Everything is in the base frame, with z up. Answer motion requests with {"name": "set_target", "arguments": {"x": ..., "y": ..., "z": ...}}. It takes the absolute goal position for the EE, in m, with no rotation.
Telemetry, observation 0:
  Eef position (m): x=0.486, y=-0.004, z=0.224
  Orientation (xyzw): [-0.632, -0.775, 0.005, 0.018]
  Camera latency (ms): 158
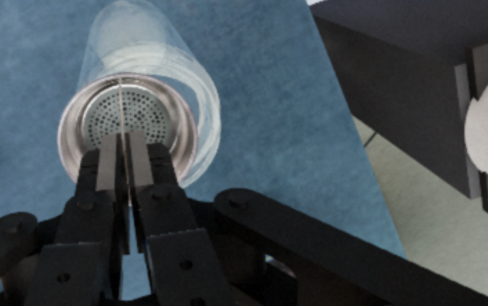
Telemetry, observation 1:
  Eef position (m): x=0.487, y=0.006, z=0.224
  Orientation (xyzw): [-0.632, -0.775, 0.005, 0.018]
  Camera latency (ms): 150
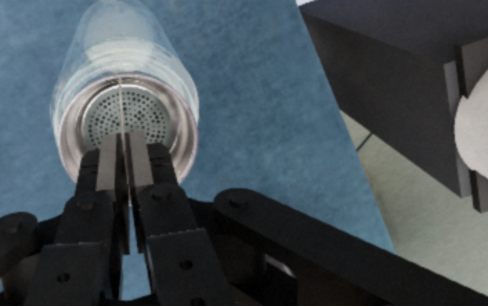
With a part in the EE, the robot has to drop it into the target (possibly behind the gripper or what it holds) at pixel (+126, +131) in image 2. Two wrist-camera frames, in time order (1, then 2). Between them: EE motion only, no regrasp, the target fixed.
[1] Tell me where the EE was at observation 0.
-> x=0.486, y=-0.004, z=0.224
